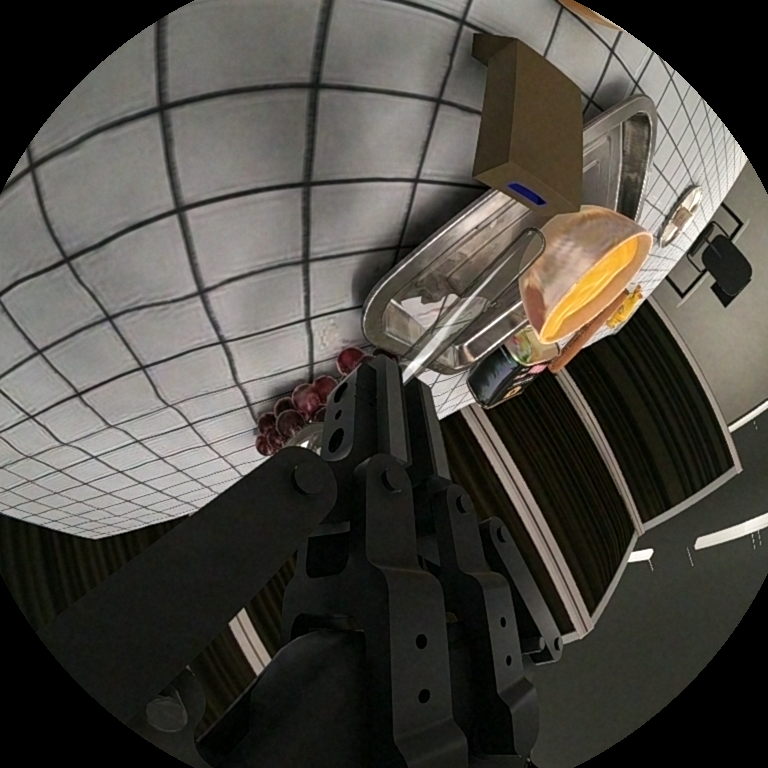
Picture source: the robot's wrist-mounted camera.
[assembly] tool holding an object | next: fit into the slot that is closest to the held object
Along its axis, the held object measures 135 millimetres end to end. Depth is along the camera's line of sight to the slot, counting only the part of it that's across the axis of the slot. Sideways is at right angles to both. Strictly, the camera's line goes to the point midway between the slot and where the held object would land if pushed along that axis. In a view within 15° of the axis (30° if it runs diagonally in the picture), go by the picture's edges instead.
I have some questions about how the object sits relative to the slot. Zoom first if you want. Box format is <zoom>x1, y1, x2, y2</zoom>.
<zoom>440, 110, 660, 330</zoom>
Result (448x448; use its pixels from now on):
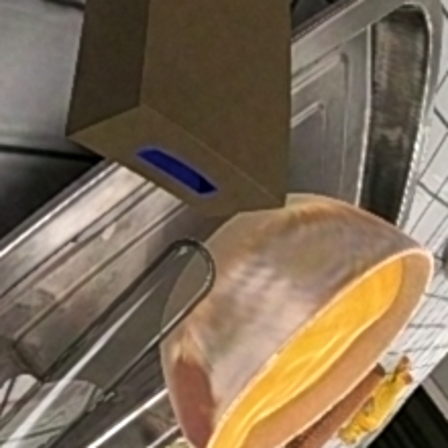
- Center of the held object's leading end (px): [209, 250]
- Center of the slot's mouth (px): [180, 171]
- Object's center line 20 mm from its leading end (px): [118, 342]
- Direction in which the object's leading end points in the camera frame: [0.64, -0.65, -0.40]
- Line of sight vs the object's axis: 71 degrees
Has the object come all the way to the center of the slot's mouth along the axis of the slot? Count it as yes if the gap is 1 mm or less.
No
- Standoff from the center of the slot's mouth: 11 mm
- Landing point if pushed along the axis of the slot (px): [217, 184]
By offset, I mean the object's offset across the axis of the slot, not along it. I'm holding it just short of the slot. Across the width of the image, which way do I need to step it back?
To the left.
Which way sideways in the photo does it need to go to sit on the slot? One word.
left
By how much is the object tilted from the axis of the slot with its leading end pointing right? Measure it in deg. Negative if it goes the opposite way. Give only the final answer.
32
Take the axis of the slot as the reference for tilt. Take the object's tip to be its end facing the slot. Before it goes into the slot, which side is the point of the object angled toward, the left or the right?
It's angled toward the right.
